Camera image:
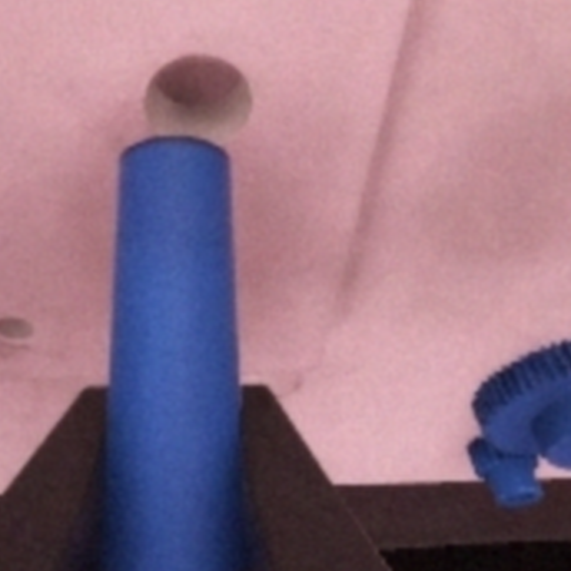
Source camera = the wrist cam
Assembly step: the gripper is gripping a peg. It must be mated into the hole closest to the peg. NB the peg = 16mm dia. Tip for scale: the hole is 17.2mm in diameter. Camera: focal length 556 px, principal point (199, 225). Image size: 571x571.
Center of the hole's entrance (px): (198, 105)
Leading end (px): (174, 162)
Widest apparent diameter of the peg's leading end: 113 px
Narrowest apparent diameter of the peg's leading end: 53 px
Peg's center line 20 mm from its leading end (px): (174, 301)
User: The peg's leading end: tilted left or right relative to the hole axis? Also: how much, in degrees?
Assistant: 0 degrees
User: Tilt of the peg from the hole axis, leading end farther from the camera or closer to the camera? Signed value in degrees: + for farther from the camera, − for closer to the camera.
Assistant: -25
